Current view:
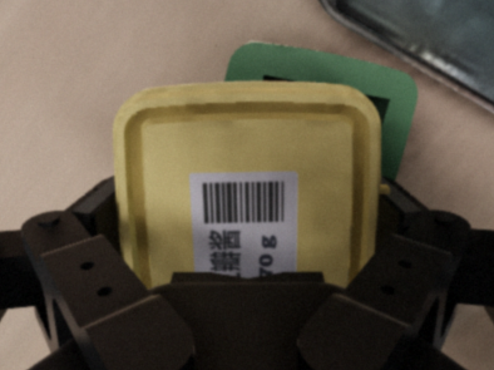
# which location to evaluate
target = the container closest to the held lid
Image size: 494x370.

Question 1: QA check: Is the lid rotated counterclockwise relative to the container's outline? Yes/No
Yes
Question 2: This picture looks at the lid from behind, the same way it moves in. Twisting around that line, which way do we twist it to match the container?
Clockwise.
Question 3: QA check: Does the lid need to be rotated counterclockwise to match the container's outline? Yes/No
No
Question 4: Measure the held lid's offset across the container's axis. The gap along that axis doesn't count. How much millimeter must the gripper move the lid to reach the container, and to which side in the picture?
19 mm to the right
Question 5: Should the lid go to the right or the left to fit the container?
It should go to the right.
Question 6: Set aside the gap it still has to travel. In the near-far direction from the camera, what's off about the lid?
It's too far from the camera.
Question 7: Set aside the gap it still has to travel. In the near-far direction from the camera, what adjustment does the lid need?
Move it nearer the camera.
